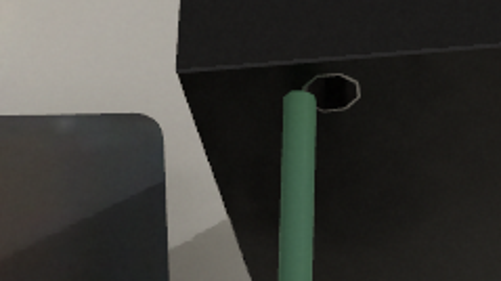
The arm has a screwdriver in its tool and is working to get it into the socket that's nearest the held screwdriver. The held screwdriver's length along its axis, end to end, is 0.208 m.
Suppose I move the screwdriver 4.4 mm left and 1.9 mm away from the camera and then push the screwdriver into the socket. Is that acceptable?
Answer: No. That move goes the wrong way. Swing the screwdriver's back end 5° toward the camera, pivoting on its leading end. Move the screwdriver 4.4 mm right and 1.9 mm away from the camera. Then guide it straight in.
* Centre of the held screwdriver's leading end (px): (300, 99)
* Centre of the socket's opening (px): (331, 93)
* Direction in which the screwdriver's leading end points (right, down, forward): [0.04, -0.93, 0.36]
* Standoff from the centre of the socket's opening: 2.4 mm
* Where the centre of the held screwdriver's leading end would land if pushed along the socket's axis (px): (300, 85)
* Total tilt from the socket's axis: 5°
